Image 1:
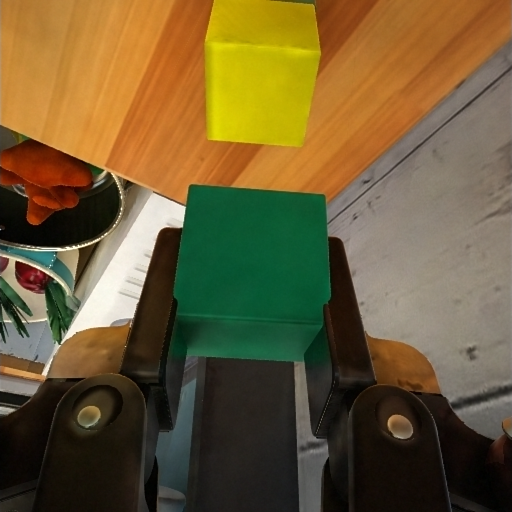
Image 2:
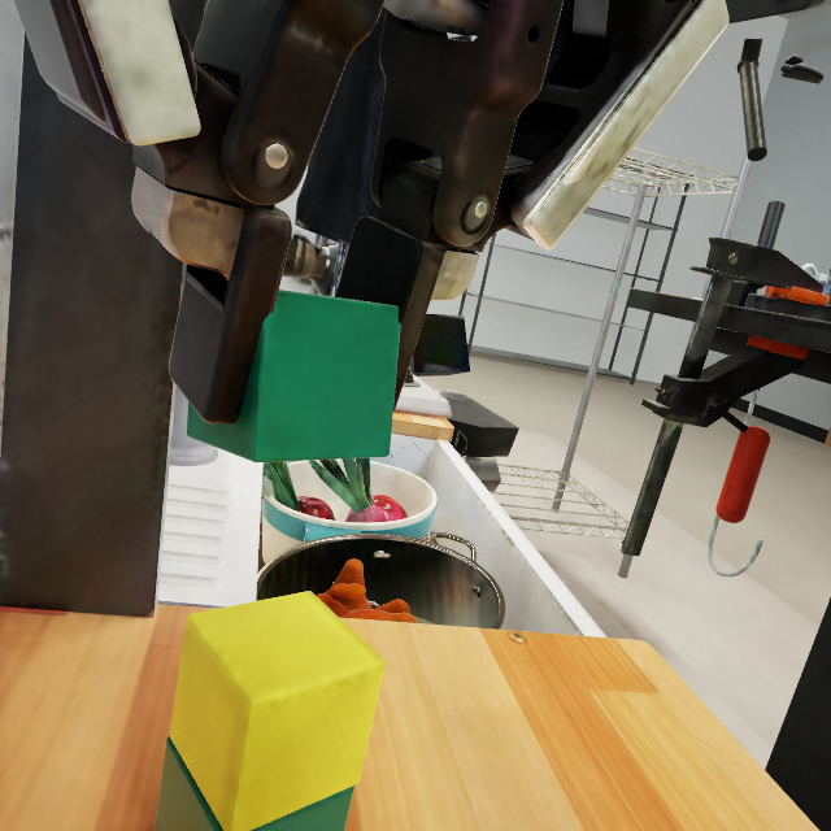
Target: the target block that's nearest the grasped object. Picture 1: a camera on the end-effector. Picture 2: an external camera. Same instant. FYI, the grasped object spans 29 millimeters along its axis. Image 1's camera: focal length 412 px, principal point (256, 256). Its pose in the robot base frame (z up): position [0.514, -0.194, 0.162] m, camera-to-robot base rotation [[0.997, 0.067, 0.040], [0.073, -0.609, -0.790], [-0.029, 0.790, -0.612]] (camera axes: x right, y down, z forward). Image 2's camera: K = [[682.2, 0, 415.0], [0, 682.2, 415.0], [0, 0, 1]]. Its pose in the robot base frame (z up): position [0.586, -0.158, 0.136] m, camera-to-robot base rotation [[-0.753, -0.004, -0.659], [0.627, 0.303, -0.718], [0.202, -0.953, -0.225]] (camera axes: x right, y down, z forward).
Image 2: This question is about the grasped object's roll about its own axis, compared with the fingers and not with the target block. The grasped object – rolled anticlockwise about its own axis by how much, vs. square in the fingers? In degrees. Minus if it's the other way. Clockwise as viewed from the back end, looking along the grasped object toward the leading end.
0
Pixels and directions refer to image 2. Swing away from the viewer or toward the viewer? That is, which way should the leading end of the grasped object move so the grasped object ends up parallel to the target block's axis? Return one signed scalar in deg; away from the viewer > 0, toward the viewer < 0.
8
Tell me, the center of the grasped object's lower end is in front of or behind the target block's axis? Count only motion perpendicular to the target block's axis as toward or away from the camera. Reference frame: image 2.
behind
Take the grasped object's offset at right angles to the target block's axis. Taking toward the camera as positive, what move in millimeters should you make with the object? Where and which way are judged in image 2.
8 mm
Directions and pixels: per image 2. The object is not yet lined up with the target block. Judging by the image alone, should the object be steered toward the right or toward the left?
Toward the right
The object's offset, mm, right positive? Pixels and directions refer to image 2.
-6 mm
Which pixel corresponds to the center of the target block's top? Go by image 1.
(258, 100)
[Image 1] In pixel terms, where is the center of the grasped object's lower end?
(253, 224)
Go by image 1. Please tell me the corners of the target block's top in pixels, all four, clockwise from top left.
(203, 41), (322, 52), (302, 148), (206, 140)
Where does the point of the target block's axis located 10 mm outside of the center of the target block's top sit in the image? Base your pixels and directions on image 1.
(257, 122)
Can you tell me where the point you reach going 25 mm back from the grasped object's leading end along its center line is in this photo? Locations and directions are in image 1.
(248, 323)
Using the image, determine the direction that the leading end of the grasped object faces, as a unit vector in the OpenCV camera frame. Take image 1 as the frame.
[0.04, -0.88, 0.46]
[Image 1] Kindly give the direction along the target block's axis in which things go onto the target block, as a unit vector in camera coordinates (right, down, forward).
[0.03, -0.79, 0.61]
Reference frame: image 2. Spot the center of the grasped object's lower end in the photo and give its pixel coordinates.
(286, 447)
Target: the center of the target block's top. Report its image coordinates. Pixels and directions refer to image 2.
(286, 637)
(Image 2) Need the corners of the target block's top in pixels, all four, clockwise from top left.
(185, 612), (311, 588), (388, 661), (252, 702)
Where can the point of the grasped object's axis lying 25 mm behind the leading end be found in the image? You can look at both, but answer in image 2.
(296, 319)
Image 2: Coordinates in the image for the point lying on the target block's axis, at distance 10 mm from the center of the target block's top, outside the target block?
(294, 591)
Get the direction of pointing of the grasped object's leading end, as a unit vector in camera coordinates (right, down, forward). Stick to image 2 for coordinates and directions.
[-0.09, 0.99, 0.10]
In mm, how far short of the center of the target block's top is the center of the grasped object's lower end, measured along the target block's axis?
36 mm
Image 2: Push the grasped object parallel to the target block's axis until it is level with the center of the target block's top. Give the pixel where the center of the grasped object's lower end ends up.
(259, 610)
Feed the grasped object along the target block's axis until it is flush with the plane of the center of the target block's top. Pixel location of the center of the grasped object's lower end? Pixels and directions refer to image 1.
(257, 133)
